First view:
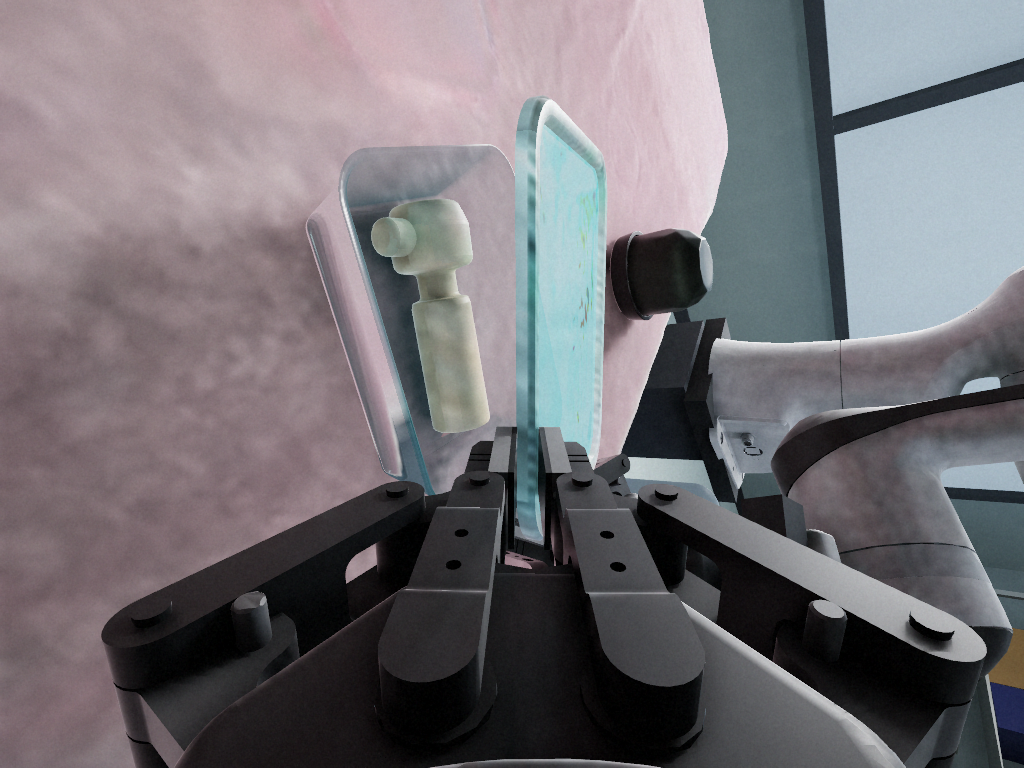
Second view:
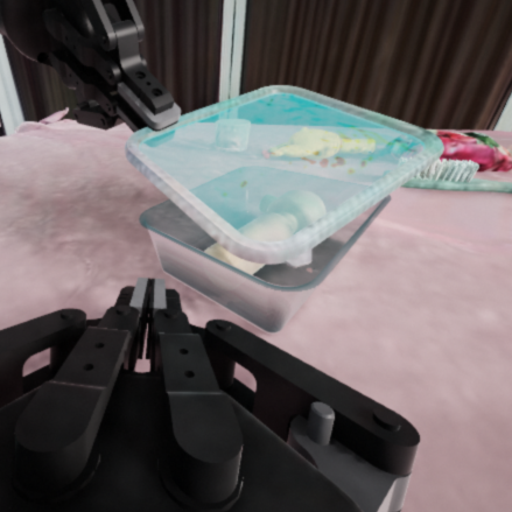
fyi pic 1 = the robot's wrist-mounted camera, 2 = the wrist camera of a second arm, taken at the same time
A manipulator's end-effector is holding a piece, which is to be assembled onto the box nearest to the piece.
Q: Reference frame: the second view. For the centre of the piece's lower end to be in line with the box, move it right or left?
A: Left

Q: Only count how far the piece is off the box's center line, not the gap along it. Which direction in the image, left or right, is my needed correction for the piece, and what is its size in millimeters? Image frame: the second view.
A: Left, 1.3 mm

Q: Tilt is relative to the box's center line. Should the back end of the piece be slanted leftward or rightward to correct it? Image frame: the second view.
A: It should be slanted leftward.

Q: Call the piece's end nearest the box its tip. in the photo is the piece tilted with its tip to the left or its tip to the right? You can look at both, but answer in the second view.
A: left

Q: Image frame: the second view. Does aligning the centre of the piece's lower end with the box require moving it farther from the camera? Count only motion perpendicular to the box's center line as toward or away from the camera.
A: Yes

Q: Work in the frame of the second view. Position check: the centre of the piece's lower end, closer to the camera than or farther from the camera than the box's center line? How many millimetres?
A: 10.8 mm closer

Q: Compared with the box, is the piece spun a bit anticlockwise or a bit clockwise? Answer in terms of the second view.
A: clockwise

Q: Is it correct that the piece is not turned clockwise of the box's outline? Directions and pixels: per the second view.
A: No

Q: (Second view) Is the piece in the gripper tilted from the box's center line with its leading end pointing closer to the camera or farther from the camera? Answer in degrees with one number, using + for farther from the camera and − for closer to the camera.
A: 15
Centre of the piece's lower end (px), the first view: (564, 324)
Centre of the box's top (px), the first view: (477, 317)
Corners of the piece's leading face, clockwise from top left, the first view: (509, 58), (596, 159), (591, 455), (517, 568)
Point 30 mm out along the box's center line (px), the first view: (533, 308)
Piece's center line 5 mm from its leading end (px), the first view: (576, 325)
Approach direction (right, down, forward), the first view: [-0.81, 0.04, 0.59]
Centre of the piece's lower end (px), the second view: (277, 149)
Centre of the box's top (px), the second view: (267, 204)
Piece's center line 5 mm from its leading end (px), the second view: (279, 141)
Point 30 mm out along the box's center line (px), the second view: (273, 160)
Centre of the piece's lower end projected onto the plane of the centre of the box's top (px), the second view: (268, 211)
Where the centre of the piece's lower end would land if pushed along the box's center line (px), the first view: (490, 334)

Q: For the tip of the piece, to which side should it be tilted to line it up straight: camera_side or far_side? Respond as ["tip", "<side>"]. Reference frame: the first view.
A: ["tip", "far_side"]

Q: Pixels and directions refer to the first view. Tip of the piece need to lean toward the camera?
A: No

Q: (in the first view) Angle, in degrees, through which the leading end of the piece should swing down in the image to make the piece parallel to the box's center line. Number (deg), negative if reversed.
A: 8

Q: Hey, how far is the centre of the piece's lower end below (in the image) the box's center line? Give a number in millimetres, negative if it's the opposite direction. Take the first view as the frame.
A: 8.3

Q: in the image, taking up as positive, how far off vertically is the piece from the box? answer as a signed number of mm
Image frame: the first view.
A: -8.3 mm
